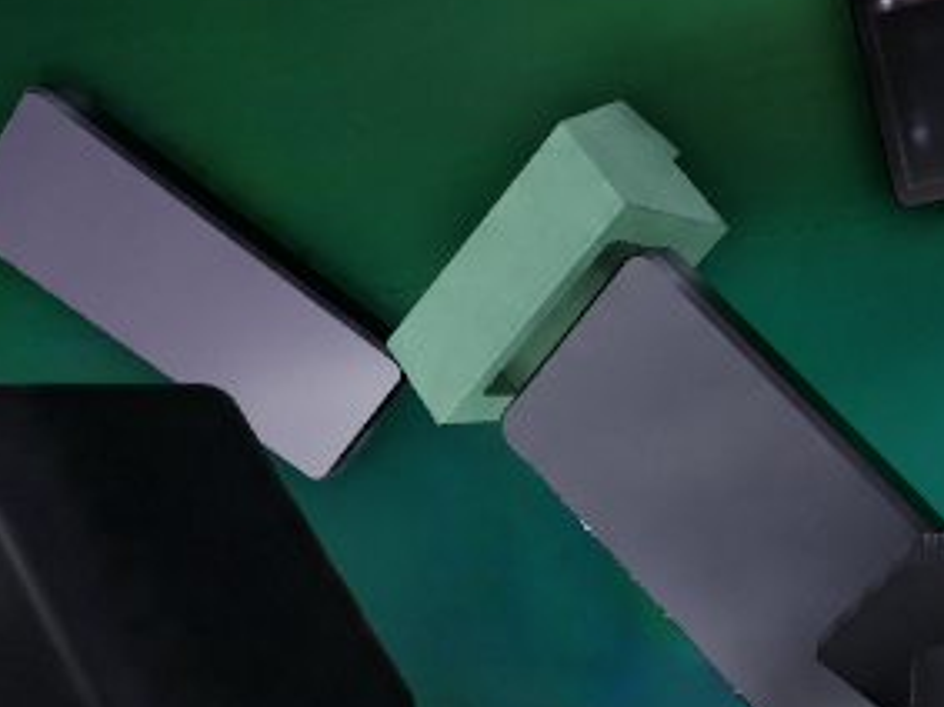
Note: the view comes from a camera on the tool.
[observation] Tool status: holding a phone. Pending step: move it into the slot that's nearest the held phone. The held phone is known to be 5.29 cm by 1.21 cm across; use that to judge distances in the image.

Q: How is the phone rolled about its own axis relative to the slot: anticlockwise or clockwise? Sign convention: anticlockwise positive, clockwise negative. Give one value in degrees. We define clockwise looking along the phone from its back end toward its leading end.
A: -1
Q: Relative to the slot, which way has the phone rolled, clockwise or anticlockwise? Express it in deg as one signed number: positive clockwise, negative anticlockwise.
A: 1
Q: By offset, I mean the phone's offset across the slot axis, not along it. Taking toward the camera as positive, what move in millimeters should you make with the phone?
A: -30 mm
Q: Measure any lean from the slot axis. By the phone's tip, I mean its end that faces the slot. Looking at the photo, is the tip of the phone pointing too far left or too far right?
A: It's pointing too far left.
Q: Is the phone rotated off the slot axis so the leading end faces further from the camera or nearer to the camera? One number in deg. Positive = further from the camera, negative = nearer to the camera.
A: -7
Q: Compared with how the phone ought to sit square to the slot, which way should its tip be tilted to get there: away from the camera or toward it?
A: Away from the camera
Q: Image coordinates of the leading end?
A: (575, 332)
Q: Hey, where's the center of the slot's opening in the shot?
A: (562, 321)
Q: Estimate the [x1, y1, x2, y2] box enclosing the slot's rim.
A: [478, 238, 646, 396]
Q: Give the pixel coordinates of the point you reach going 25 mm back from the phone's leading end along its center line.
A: (656, 416)
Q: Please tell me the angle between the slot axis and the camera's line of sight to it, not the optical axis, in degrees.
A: 61
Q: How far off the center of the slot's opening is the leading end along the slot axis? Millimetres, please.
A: 21 mm
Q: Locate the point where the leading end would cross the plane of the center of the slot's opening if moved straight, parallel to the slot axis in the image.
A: (524, 261)
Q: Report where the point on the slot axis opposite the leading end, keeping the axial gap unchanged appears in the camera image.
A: (608, 384)
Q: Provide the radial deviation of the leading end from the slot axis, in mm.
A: 31
